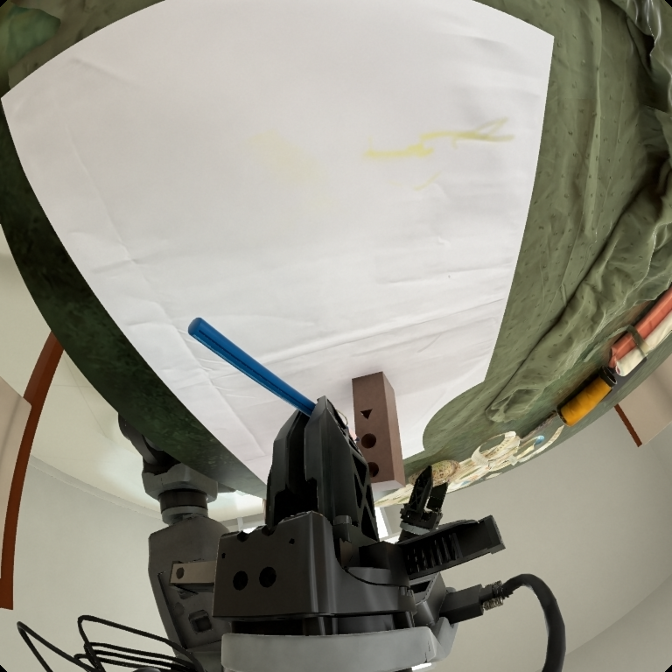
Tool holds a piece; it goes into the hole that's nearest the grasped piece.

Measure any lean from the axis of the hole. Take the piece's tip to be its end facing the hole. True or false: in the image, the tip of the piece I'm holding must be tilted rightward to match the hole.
False
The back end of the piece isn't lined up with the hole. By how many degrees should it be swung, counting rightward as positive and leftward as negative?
+4°
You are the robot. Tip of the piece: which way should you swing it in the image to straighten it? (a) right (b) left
b
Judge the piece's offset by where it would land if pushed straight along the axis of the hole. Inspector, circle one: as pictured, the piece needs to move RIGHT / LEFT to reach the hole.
Right
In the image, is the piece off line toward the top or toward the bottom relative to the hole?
Toward the bottom
